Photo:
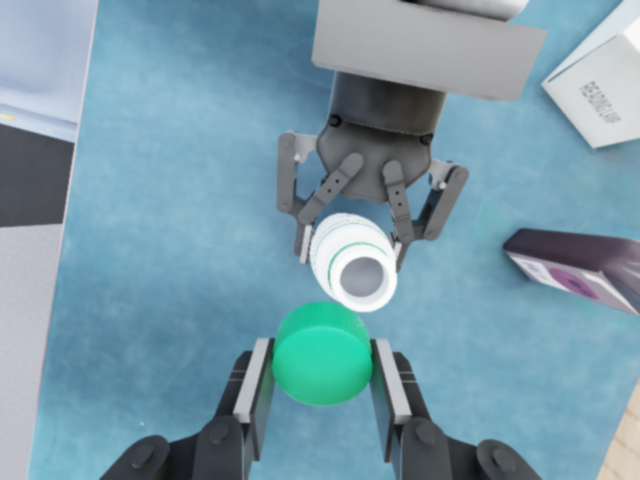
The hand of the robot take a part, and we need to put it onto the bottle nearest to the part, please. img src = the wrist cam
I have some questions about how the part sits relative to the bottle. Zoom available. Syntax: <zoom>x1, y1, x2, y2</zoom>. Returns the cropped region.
<zoom>210, 220, 430, 440</zoom>
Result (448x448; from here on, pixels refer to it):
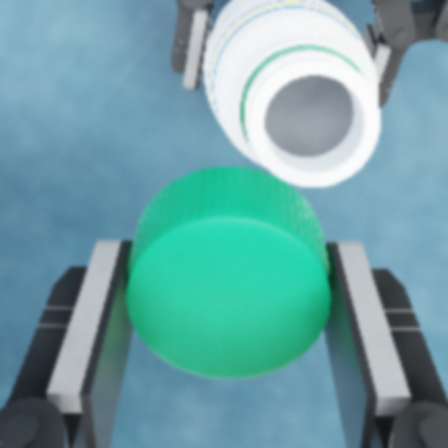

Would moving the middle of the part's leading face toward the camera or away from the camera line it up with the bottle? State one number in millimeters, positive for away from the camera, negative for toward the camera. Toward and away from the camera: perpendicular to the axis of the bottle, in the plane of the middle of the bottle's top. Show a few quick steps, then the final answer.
Leading end at (229, 247), bottle at (314, 124)
Gap along the axis ≈ 23.3 mm
Pushed straight on, it lands at (229, 206)
Its miss has a component of 62.2 px away from the camera
Scale that way ≈ 3.72 px/mm
Offset = 62.2 / 3.72 = 16.7 mm
Answer: -16.7

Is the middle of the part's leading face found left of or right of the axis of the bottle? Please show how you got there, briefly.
Leading end at (229, 247), bottle at (314, 124)
Gap along the axis ≈ 23.3 mm
Pushed straight on, it lands at (229, 206)
Its miss has a component of 100.3 px left
Scale that way ≈ 3.84 px/mm
Offset = 100.3 / 3.84 = 26.1 mm
Answer: left

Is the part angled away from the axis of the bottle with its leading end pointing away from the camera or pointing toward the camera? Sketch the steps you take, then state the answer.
If it were straight, the part would be seen about 26° from end-on
It's seen about 39° from end-on
Its back end leans 39 - 26 = 13° away from the camera, so its leading end points toward the camera
Answer: toward

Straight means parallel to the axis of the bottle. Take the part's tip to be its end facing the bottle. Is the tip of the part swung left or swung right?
It's swung right.
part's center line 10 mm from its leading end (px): (228, 279)
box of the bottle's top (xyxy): [248, 59, 380, 189]
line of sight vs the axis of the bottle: 17 degrees
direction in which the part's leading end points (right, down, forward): [0.02, -0.33, 0.94]
